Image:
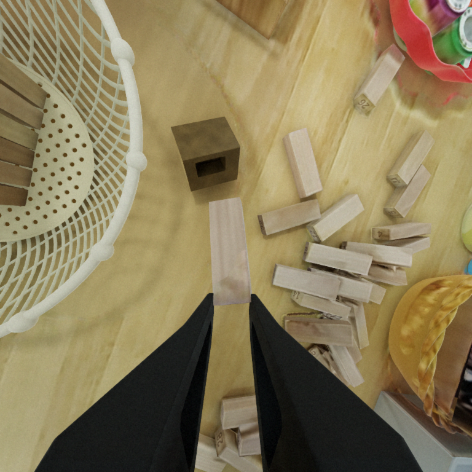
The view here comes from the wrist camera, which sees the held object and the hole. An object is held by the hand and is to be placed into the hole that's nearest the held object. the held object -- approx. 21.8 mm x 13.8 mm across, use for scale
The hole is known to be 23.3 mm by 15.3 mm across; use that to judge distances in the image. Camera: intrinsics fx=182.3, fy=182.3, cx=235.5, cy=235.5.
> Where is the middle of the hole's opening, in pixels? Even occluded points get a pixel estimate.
(211, 167)
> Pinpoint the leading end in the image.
(226, 203)
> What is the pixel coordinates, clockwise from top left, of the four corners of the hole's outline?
(195, 163), (225, 155), (225, 170), (197, 177)
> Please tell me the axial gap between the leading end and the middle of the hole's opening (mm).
35
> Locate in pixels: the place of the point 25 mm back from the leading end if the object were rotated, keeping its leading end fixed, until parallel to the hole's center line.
(239, 234)
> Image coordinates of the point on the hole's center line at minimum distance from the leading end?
(226, 204)
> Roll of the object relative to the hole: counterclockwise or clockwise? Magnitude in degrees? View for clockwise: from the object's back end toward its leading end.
13° counterclockwise
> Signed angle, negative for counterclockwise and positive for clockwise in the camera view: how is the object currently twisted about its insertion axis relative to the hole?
-13°
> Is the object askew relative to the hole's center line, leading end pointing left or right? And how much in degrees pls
16° right
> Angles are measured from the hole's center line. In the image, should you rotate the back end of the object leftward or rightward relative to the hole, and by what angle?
Rightward, 16°
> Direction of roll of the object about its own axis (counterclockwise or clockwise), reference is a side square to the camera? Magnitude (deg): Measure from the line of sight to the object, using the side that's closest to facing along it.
10° counterclockwise
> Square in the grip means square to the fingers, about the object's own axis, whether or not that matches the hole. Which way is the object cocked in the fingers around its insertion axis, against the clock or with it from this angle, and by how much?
Against the clock, 11°
